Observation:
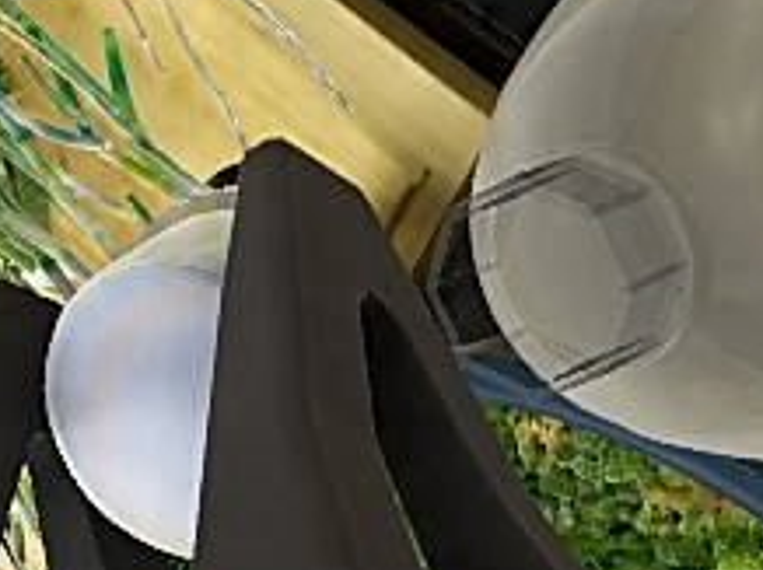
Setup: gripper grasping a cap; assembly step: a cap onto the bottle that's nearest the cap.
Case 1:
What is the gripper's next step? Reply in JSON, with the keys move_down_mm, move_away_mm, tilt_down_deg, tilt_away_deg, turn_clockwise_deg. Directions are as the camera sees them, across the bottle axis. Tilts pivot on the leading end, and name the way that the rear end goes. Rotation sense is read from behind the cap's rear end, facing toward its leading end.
{"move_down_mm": 5.0, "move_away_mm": -8.8, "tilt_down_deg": -11, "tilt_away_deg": 12, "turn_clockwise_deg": 0}
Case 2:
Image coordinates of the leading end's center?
[263, 347]
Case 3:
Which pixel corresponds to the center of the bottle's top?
[523, 291]
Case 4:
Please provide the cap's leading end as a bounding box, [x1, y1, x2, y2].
[115, 186, 423, 498]
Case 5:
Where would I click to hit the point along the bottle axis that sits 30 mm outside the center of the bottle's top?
[369, 359]
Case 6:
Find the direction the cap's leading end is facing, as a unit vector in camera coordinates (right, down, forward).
[0.40, -0.34, 0.85]
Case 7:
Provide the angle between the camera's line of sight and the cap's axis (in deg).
31 degrees
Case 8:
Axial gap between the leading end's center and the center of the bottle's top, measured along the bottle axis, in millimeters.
33.6 mm
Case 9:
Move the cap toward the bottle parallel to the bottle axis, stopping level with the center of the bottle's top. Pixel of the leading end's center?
[445, 275]
